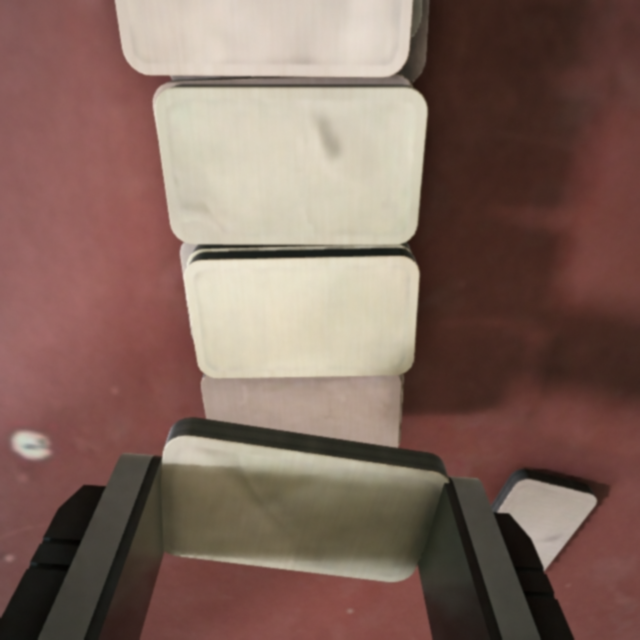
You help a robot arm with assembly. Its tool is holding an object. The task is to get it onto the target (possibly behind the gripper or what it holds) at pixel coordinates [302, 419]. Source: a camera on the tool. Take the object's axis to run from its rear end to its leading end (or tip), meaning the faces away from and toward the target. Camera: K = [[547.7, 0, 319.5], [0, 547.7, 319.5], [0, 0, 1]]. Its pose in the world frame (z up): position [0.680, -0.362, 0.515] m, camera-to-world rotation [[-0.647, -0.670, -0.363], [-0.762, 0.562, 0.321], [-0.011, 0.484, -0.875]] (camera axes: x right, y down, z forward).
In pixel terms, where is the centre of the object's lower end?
(299, 494)

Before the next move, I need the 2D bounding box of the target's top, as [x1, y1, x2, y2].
[197, 367, 403, 464]

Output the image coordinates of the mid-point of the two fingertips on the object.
(298, 521)

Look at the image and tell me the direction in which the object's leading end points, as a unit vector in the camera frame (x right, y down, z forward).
[-0.01, -0.49, 0.87]

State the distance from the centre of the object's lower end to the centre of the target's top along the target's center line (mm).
35 mm

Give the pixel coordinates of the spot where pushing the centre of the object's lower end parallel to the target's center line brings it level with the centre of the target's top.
(306, 380)

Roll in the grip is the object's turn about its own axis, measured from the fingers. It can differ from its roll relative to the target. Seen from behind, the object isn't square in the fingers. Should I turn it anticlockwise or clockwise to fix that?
anticlockwise

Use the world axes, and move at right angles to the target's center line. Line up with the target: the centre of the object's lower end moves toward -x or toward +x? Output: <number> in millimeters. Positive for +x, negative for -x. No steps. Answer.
-8

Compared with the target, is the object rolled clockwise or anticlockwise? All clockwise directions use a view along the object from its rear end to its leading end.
Clockwise

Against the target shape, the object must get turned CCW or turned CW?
CCW

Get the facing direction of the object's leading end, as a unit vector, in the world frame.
[0.02, 0.02, -1.00]

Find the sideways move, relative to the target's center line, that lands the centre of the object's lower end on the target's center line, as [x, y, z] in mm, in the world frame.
[-8.1, 8.1, 0.0]

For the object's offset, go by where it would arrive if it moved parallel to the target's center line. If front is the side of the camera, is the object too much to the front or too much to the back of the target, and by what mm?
Too much to the front, 11 mm.

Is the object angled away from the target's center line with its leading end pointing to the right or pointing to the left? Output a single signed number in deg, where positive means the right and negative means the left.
-1

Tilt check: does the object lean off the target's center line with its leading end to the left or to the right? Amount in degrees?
Left, 1 degree

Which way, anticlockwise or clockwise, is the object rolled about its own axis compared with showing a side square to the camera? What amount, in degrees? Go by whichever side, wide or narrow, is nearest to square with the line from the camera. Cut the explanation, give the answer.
Clockwise, 10 degrees
